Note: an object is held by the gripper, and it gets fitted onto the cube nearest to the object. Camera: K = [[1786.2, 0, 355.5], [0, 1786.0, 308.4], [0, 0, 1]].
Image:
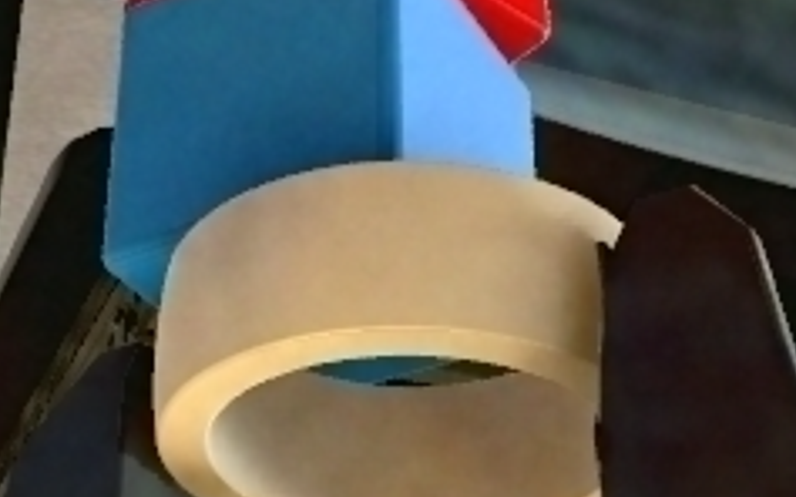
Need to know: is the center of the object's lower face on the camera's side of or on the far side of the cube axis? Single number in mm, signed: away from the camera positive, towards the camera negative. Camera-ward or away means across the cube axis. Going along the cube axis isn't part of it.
-6.2

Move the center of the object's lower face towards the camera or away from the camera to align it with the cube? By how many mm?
away, 6.2 mm

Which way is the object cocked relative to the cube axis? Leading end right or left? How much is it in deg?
right, 1°

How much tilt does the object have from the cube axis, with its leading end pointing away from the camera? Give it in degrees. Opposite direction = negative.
0

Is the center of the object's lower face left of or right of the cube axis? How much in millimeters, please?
right, 6.9 mm
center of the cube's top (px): (330, 307)
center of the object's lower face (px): (411, 295)
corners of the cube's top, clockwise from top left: (93, 269), (395, 172), (551, 342), (279, 414)
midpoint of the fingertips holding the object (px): (407, 331)
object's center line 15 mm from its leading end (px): (412, 456)
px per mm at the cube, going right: 11.4
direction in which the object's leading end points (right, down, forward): [0.01, -0.86, 0.51]
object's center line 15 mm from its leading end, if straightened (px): (415, 456)
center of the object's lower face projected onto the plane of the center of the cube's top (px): (410, 268)
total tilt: 1°
